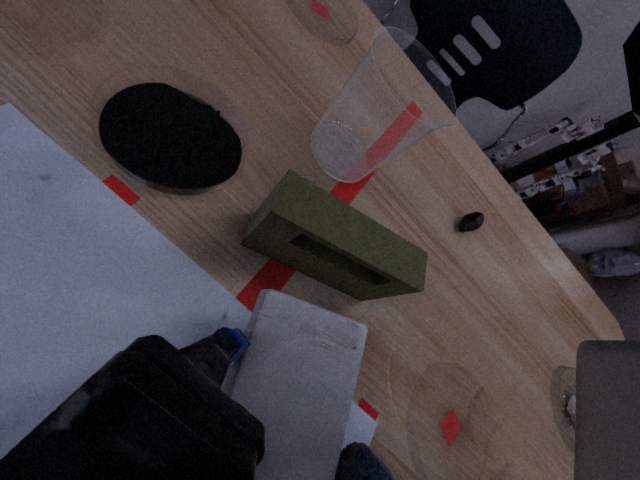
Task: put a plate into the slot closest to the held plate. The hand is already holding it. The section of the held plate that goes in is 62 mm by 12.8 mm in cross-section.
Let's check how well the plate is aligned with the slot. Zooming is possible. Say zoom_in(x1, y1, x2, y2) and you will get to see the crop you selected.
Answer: zoom_in(130, 90, 520, 480)
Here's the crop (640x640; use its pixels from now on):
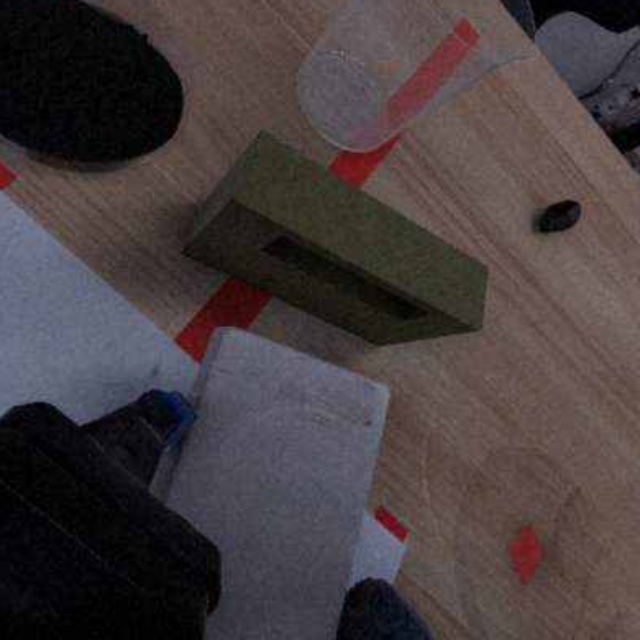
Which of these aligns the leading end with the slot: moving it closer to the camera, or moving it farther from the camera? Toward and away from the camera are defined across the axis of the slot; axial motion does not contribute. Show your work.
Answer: Leading end at (308, 355), slot at (348, 283)
Gap along the axis ≈ 31.6 mm
Pushed straight in, it lands at (332, 269)
Its miss has a component of 8.7 px closer to the camera
Scale that way ≈ 1.12 px/mm
Offset = 8.7 / 1.12 = 7.8 mm
Final answer: Farther
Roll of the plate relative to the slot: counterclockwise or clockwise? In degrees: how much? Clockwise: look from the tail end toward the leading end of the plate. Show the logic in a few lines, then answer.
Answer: Across its leading end, its midline runs from (223, 322) to (382, 383)
Matched to the slot, that would run from (223, 322) to (382, 383)
So it's rolled about 0°
Final answer: 0 deg
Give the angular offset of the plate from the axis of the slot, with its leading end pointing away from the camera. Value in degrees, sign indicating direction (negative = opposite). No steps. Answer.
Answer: -6
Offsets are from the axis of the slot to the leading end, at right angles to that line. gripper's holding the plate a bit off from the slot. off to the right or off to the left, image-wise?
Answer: to the left
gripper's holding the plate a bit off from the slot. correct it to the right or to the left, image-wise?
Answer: to the right
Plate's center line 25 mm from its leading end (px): (284, 435)
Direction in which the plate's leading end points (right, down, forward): [0.29, -0.89, 0.35]
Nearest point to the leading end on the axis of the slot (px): (326, 366)
